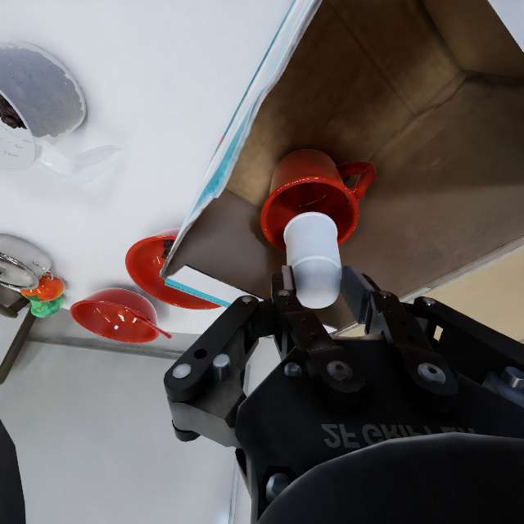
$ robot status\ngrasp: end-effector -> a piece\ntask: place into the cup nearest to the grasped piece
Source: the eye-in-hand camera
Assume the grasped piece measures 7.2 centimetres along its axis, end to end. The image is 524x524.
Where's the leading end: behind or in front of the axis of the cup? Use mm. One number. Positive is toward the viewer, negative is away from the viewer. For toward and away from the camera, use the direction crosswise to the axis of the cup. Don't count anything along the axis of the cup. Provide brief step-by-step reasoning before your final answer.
Leading end at (309, 233), cup at (308, 222)
Gap along the axis ≈ 20.1 mm
Pushed straight in, it lands at (308, 219)
Its miss has a component of 2.8 px toward the viewer
Scale that way ≈ 0.86 px/mm
Offset = 2.8 / 0.86 = 3.3 mm
=> +3.3
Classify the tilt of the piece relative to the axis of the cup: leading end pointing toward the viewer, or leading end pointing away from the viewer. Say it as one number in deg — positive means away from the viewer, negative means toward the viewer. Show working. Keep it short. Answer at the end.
If it were straight, the piece would be seen about 41° from end-on
It's seen about 36° from end-on
Its back end leans 41 - 36 = 5° toward the viewer, so its leading end points away from the viewer
=> +5
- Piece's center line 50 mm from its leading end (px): (314, 274)
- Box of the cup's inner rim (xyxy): [264, 182, 354, 253]
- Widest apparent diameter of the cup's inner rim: 90 px
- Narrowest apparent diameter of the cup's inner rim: 70 px
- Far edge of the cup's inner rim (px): (311, 253)
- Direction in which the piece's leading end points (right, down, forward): [0.08, -0.67, 0.74]
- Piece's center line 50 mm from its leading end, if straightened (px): (314, 278)
